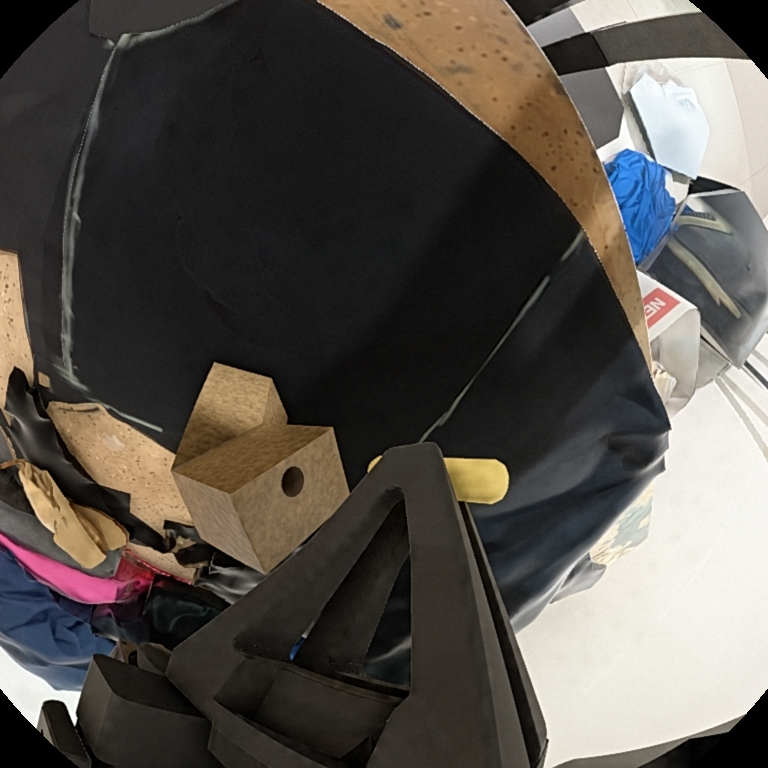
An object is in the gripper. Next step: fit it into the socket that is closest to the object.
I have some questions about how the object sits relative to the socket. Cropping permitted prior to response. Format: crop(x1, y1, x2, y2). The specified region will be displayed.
crop(240, 320, 510, 590)
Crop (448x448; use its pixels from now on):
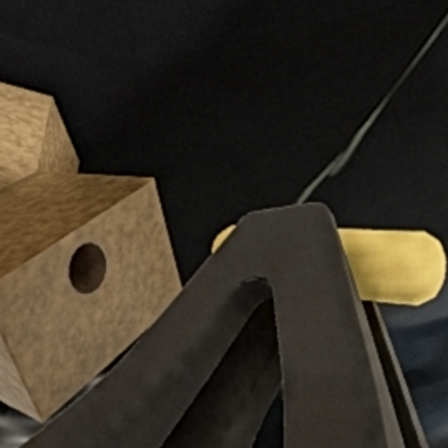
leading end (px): (222, 251)
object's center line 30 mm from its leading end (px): (381, 266)
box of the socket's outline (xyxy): [68, 242, 106, 294]
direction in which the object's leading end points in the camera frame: [-0.79, 0.07, 0.61]

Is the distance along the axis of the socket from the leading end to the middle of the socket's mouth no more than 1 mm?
no
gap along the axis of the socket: 32.5 mm
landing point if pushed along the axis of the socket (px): (91, 233)

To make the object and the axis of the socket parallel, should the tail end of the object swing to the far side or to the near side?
far side
